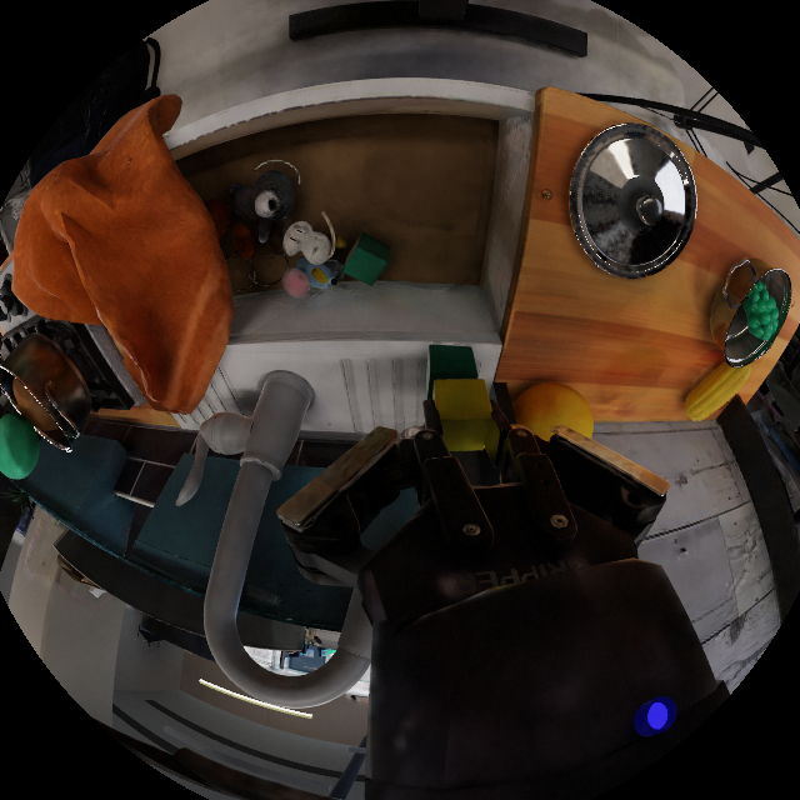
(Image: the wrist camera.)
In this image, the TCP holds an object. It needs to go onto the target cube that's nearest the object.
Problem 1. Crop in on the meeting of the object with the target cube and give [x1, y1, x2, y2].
[400, 320, 550, 470]
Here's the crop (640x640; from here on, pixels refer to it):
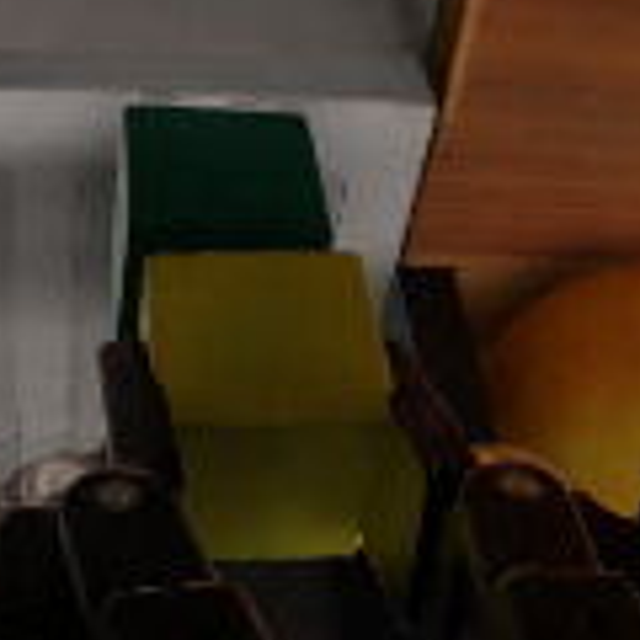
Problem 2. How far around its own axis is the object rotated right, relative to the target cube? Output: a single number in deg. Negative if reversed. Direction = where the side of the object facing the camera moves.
-3
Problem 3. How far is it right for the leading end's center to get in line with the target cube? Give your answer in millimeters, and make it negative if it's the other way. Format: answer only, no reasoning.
-3
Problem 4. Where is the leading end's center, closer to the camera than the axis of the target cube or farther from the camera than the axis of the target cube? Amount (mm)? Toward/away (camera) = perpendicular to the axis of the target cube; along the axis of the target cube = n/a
closer, 7 mm
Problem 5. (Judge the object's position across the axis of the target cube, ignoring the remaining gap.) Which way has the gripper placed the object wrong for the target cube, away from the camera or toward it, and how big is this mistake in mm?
Toward the camera, 7 mm.
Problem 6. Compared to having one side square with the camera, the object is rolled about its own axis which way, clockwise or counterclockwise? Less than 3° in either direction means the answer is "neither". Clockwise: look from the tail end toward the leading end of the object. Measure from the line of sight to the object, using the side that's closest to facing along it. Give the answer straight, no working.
clockwise
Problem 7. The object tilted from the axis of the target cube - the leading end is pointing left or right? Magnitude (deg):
left, 2°
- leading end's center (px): (243, 325)
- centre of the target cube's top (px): (221, 304)
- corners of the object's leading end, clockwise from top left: (144, 247), (363, 246), (329, 393), (133, 396)
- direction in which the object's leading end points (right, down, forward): [0.01, -0.74, 0.67]
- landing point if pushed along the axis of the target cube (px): (237, 270)
